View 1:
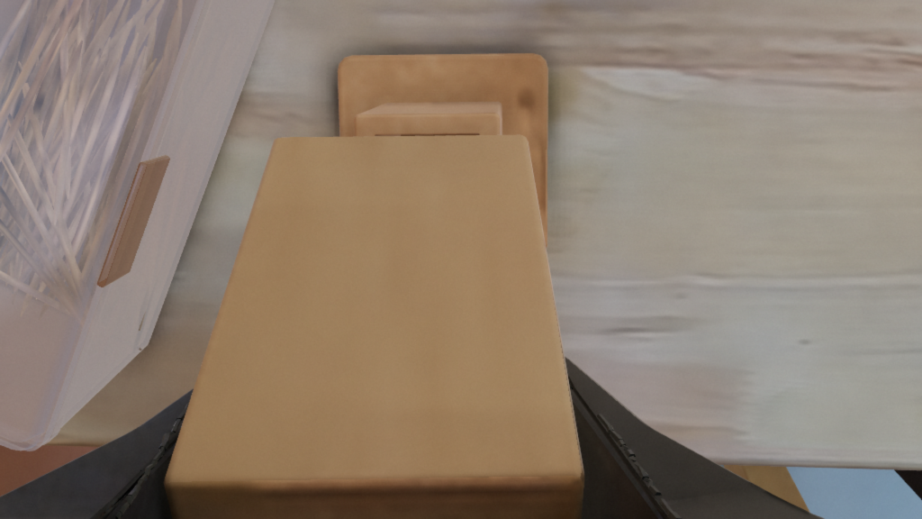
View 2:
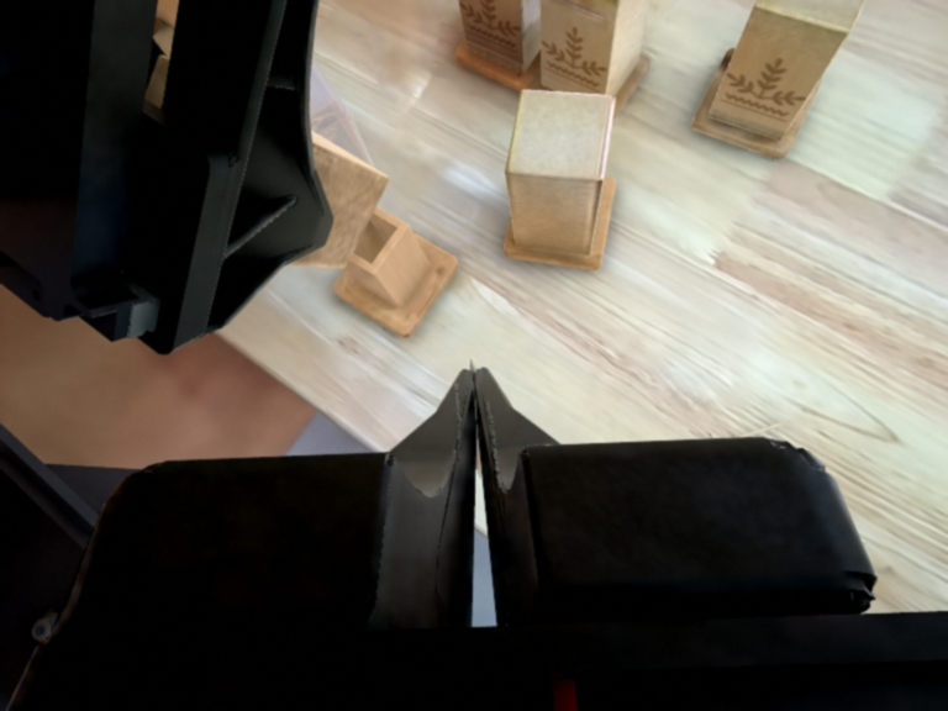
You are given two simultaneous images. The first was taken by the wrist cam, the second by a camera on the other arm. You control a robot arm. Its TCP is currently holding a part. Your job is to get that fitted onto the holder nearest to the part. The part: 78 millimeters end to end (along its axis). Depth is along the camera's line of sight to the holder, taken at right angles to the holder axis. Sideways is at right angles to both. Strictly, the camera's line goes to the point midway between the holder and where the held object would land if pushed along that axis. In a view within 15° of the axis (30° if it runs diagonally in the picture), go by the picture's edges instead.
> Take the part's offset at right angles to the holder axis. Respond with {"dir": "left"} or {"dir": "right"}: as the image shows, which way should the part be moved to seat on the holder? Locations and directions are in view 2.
{"dir": "right"}
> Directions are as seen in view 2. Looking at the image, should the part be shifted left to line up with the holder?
No
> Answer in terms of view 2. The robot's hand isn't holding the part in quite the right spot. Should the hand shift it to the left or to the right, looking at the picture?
It should shift it to the right.
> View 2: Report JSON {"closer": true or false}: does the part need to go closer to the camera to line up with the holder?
{"closer": false}
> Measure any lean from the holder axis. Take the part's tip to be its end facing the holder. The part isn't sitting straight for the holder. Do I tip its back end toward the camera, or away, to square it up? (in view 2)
Away
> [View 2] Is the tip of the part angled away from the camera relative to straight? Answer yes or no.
yes
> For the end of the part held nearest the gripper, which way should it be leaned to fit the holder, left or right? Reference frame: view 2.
right
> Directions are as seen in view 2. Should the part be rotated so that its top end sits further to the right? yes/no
yes
